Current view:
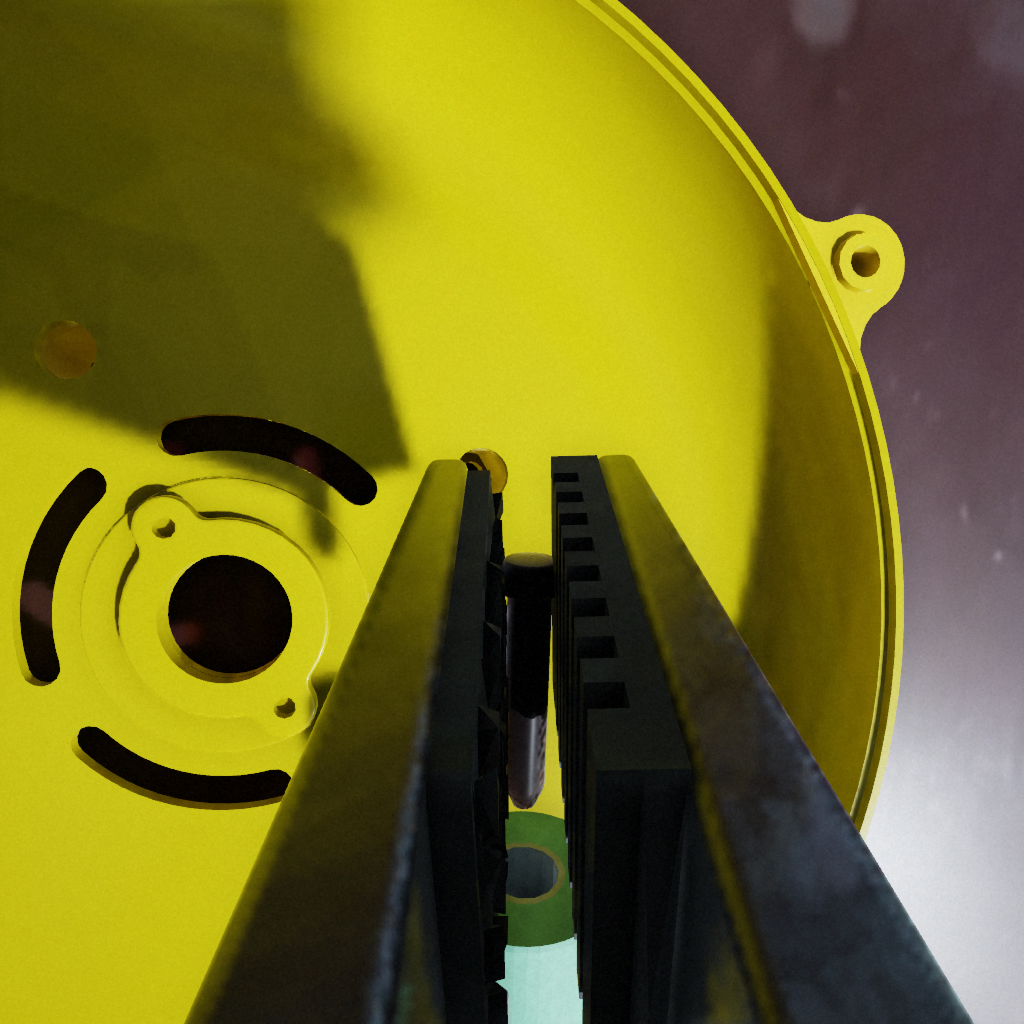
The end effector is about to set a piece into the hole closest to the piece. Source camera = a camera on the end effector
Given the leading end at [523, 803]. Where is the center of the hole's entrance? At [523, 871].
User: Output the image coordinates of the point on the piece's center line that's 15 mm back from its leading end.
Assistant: [528, 657]
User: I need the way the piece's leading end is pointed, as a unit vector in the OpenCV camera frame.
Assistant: [-0.03, 0.98, 0.20]
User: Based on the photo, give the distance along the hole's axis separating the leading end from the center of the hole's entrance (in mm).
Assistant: 14.2
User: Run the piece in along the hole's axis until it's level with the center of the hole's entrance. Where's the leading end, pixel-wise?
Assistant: [519, 920]
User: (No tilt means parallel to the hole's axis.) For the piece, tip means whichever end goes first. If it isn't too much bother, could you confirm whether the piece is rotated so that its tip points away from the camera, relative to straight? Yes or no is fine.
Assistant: No
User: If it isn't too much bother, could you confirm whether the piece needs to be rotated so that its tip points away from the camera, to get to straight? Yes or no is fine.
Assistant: Yes
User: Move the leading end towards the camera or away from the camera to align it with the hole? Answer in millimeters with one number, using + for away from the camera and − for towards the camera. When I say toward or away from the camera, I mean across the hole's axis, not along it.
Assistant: +6.7
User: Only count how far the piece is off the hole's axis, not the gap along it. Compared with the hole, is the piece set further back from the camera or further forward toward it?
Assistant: Further forward
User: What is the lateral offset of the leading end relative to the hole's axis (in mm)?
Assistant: 6.7
